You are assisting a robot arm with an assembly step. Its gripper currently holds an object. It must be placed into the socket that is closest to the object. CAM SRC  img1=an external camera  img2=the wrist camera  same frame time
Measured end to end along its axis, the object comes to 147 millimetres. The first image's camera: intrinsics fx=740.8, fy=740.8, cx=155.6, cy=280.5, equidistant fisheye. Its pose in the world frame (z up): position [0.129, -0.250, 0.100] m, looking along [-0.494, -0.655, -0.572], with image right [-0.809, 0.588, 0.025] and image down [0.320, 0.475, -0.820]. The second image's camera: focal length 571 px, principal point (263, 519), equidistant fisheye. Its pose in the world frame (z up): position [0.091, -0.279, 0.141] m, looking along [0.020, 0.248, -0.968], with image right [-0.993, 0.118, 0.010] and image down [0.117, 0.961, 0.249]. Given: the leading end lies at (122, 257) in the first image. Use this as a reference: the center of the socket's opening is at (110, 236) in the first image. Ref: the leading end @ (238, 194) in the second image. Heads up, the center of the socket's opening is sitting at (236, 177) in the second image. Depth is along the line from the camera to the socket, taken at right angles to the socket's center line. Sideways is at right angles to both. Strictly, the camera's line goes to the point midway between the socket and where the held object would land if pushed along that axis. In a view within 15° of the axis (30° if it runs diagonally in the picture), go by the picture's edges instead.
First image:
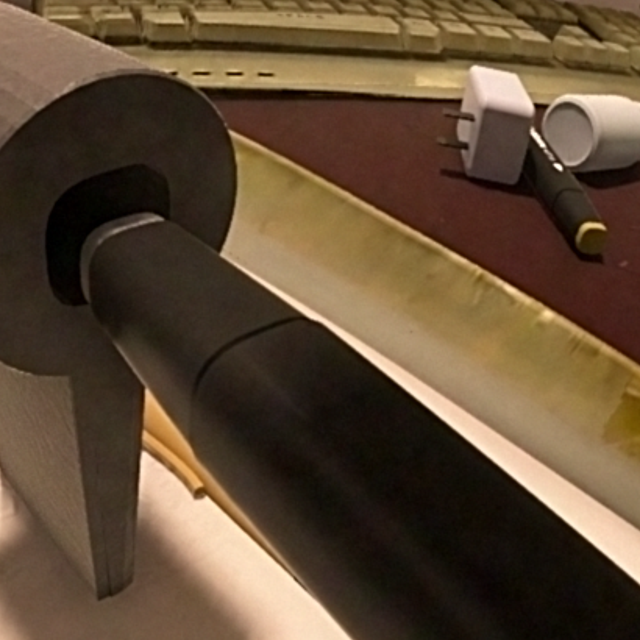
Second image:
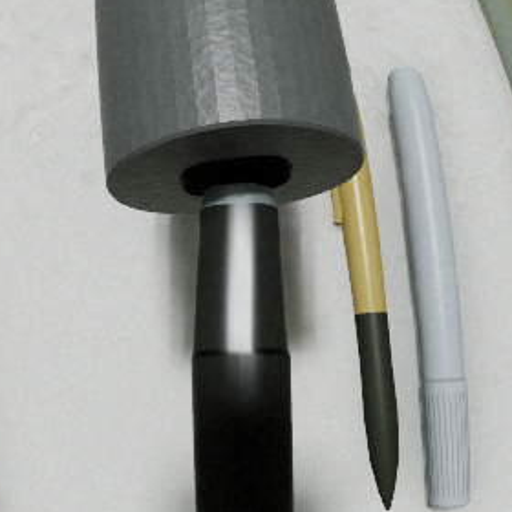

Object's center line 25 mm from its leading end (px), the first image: (256, 388)
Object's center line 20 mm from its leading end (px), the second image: (241, 319)
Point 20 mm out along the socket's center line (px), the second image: (252, 302)
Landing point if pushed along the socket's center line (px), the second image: (237, 180)
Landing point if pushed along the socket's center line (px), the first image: (111, 248)
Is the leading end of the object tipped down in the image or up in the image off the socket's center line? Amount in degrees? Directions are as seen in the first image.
Up, 3.3°
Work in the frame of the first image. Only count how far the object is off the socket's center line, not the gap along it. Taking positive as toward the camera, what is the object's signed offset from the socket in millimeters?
-1.3 mm
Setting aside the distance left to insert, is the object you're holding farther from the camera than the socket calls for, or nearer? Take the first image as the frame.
Farther
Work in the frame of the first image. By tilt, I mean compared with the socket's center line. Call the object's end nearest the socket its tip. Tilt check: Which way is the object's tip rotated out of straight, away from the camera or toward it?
The tip is rotated 4.6° away from the camera.
